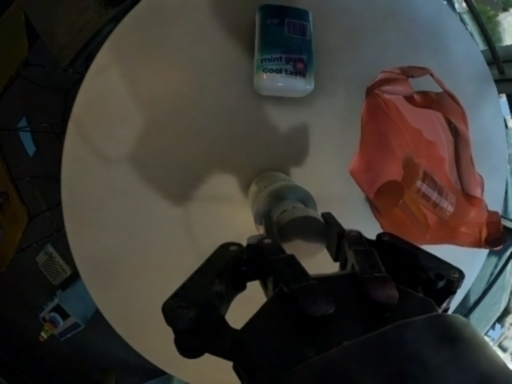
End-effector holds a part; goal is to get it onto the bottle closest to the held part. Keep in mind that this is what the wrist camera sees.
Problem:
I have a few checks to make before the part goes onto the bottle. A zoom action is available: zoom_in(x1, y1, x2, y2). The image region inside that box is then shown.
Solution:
zoom_in(260, 190, 360, 290)
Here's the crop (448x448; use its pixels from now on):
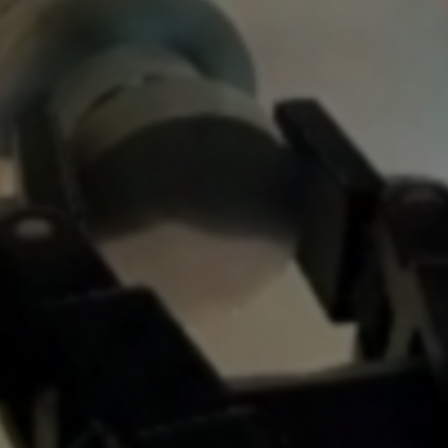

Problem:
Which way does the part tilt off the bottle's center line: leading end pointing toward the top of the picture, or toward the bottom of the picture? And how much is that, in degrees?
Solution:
7° up

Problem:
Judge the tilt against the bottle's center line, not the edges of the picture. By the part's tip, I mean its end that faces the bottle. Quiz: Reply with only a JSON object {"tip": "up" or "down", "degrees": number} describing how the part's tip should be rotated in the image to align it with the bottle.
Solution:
{"tip": "down", "degrees": 7}

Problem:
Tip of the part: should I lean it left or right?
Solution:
Left.

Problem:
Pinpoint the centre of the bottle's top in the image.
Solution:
(153, 162)

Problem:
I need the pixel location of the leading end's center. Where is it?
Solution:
(171, 186)

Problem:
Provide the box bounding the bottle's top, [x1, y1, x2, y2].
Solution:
[62, 74, 239, 244]

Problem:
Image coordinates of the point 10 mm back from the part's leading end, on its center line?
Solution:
(183, 219)

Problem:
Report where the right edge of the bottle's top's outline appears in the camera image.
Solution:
(240, 156)

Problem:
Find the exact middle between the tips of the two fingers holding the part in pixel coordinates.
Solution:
(163, 158)

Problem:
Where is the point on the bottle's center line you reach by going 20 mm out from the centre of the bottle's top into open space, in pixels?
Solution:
(189, 211)

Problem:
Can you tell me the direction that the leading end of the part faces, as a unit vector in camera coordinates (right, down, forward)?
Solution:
[-0.03, -0.35, 0.94]

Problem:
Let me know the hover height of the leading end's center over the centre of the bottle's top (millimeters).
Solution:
7.2

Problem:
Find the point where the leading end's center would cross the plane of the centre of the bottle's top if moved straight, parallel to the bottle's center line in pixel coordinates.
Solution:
(158, 169)

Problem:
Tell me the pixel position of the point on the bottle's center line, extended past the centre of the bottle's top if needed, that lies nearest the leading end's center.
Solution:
(165, 178)
